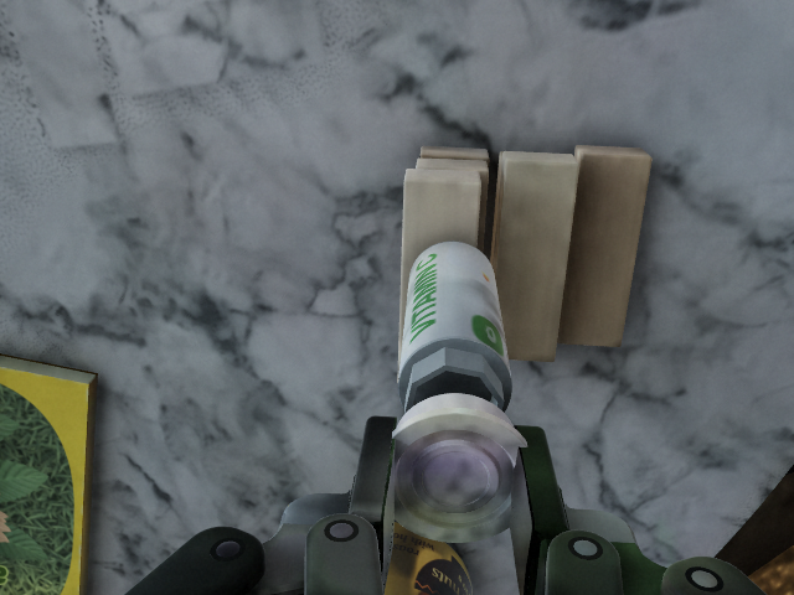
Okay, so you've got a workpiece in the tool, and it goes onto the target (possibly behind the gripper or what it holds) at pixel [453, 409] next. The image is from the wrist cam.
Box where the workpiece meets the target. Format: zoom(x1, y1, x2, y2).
zoom(310, 310, 540, 540)
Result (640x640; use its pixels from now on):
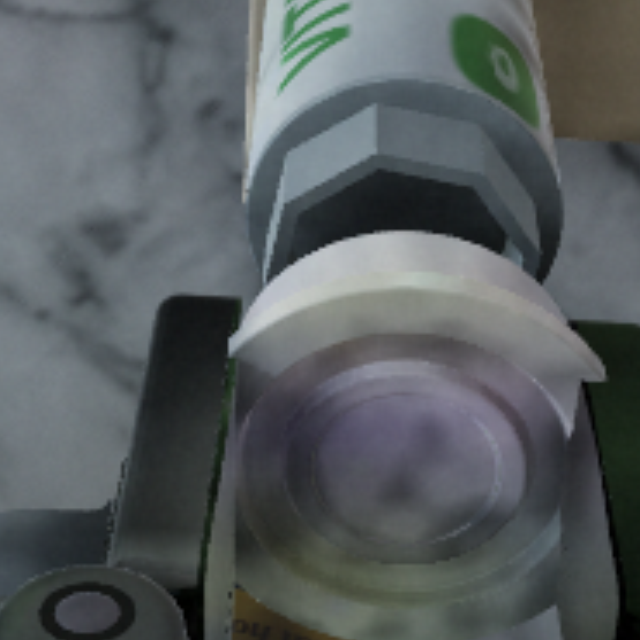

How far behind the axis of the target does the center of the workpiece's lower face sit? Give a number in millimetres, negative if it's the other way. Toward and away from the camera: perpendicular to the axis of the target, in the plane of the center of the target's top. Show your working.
Leading end at [404, 375], target at [400, 275]
Gap along the axis ≈ 7.2 mm
Pushed straight on, it lands at [402, 327]
Its miss has a component of 52.2 px away from the viewer
Scale that way ≈ 10.09 px/mm
Offset = 52.2 / 10.09 = 5.2 mm
So: 5.2
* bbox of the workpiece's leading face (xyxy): [231, 227, 577, 512]
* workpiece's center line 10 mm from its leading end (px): [405, 451]
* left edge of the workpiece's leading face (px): [229, 376]
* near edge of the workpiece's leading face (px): [400, 226]
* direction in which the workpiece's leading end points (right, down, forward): [0.06, -0.43, 0.90]
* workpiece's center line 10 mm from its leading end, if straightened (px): [405, 447]
